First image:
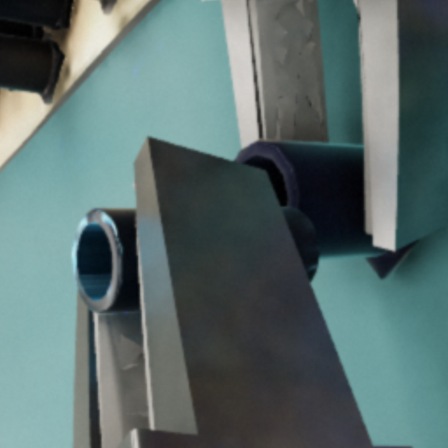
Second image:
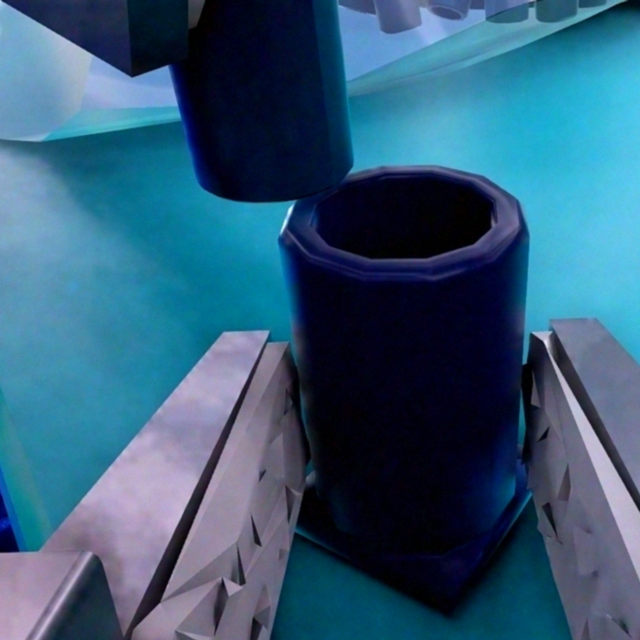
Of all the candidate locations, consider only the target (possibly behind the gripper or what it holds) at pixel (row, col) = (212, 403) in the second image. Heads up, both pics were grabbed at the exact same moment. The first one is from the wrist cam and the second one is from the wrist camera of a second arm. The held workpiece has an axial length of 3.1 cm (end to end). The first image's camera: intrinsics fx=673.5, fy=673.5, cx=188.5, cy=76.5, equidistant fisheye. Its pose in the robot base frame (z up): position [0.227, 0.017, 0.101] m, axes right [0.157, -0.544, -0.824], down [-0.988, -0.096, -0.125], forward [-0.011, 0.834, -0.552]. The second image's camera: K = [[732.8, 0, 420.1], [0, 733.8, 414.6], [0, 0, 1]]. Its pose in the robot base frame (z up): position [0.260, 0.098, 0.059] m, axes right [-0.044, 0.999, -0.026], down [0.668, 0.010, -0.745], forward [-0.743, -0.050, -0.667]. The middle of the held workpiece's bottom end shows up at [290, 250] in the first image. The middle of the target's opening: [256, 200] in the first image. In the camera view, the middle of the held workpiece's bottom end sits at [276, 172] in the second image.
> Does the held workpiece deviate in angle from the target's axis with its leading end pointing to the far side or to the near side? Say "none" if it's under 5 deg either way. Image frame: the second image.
none
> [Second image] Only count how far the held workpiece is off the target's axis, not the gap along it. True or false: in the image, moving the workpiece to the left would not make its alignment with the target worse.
False
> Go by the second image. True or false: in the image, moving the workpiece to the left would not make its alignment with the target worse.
False
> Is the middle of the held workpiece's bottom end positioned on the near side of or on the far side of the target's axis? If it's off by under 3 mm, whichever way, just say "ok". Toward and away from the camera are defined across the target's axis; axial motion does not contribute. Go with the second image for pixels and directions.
far side
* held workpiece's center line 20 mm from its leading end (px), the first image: [172, 258]
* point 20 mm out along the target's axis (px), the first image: [144, 197]
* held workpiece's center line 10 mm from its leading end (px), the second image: [253, 36]
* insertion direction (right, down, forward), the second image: [0.03, 0.74, 0.67]
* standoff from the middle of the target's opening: 1 mm
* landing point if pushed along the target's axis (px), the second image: [278, 185]
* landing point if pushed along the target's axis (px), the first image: [295, 250]
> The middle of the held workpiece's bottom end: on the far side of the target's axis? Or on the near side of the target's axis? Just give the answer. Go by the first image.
near side
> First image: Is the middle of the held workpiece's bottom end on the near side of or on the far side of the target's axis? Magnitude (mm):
9 mm to the near side
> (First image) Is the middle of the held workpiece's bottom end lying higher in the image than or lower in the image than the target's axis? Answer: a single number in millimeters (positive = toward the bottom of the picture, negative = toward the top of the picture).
7
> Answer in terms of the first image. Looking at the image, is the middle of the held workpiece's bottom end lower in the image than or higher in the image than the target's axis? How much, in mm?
7 mm lower
